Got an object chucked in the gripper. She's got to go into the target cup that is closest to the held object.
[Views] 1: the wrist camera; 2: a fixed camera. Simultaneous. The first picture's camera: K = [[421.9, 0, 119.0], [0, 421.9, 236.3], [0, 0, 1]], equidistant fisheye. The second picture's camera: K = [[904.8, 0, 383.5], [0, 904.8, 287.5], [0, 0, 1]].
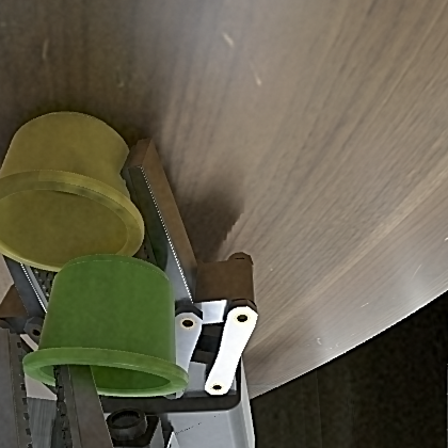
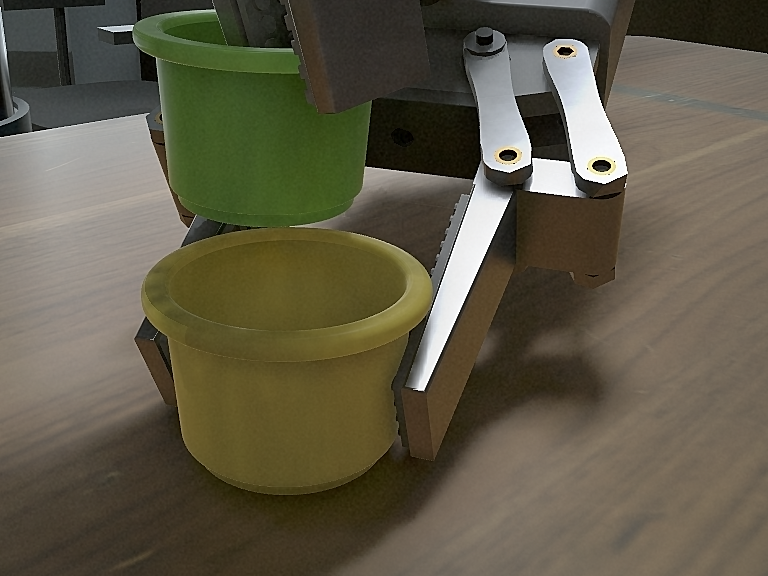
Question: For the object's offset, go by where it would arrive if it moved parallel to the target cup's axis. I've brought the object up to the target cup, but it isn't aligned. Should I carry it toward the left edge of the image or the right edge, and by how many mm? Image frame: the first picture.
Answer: The left edge, 20.1 mm
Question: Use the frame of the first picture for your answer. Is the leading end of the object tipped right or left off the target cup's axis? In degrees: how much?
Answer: right, 1°
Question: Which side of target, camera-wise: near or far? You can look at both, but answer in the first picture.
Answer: Far.
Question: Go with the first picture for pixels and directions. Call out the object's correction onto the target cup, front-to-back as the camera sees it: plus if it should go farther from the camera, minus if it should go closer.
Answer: -11.0 mm
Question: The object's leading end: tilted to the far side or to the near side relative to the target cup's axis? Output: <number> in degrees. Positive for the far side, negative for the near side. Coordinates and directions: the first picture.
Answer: 0
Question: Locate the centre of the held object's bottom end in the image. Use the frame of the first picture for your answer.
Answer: (114, 280)
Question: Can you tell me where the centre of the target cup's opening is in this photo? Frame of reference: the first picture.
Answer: (57, 234)
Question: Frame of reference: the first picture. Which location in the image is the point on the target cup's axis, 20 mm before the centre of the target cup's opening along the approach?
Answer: (48, 292)
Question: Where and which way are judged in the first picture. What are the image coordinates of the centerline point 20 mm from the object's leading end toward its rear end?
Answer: (108, 337)
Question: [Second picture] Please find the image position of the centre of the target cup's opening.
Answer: (288, 276)
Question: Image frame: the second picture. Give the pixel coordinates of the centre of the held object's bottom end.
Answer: (267, 196)
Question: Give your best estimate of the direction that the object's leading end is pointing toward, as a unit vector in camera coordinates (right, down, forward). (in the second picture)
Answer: [-0.06, 0.91, 0.42]
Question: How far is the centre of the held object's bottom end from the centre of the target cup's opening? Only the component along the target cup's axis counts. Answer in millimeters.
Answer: 8.5 mm
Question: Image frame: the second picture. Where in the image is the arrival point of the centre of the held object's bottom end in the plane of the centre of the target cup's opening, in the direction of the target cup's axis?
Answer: (267, 234)
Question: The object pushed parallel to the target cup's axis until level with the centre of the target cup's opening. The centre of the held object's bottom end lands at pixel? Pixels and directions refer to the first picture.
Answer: (116, 257)
